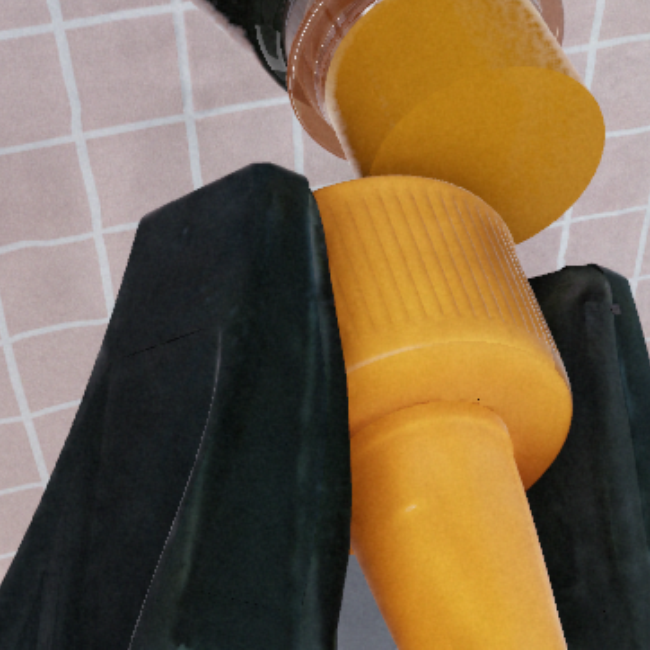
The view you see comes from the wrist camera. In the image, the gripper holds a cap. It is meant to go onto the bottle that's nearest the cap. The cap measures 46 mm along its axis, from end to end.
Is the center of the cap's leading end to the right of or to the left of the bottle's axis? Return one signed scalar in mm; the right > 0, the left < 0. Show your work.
Leading end at (358, 297), bottle at (488, 169)
Gap along the axis ≈ 8.2 mm
Pushed straight on, it lands at (335, 239)
Its miss has a component of 168.5 px to the left
Scale that way ≈ 9.99 px/mm
Offset = 168.5 / 9.99 = 16.9 mm
Final answer: -16.9
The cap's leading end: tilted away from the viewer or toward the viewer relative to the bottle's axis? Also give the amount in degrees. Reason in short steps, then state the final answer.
If it were straight, the cap would be seen about 49° from end-on
It's seen about 48° from end-on
Its tail end leans 49 - 48 = 1° toward the viewer, so its leading end points away from the viewer
Final answer: Away, 1°
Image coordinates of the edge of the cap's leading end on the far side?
(407, 386)
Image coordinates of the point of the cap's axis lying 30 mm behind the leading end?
(449, 555)
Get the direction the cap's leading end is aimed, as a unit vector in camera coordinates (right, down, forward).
[-0.29, -0.69, 0.66]
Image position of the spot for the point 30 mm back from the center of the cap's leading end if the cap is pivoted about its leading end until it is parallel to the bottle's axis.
(460, 553)
